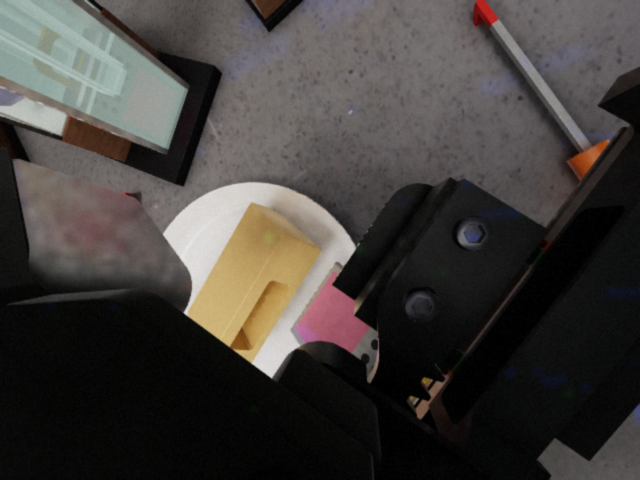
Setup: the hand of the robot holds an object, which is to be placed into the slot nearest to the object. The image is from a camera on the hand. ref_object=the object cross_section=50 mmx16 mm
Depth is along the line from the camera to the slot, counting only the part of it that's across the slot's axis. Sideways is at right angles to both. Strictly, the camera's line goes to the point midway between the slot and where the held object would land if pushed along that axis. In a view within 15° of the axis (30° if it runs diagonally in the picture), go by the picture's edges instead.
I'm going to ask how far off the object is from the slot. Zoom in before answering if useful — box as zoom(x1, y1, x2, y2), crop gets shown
zoom(200, 190, 420, 410)
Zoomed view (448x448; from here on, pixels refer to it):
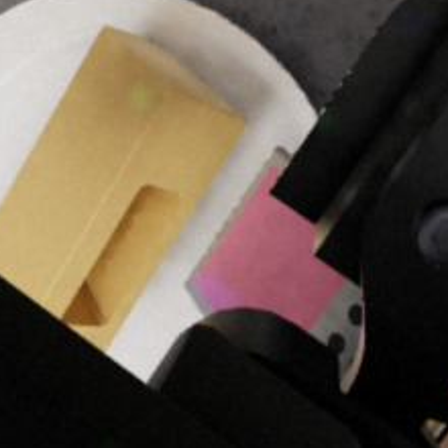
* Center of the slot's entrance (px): (123, 258)
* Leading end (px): (243, 220)
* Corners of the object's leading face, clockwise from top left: (274, 141), (307, 157), (216, 291), (178, 286)
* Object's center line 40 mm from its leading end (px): (332, 320)
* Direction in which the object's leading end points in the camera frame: [-0.53, -0.45, 0.72]
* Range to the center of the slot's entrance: 18.8 cm
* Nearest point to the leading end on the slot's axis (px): (153, 307)
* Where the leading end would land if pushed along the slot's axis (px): (206, 180)
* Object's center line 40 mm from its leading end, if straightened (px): (334, 317)

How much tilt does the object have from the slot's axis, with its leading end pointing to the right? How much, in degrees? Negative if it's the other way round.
+1

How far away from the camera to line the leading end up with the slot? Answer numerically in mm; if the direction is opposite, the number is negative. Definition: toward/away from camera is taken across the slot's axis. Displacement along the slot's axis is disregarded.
+4

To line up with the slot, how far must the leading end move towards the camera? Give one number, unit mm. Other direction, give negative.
-4

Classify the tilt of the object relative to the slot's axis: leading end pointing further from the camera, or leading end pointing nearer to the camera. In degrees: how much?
Nearer, 1°

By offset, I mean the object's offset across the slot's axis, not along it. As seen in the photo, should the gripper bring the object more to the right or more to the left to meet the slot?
It should bring it more to the left.

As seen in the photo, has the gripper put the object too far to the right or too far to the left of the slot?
It has put it too far to the right.
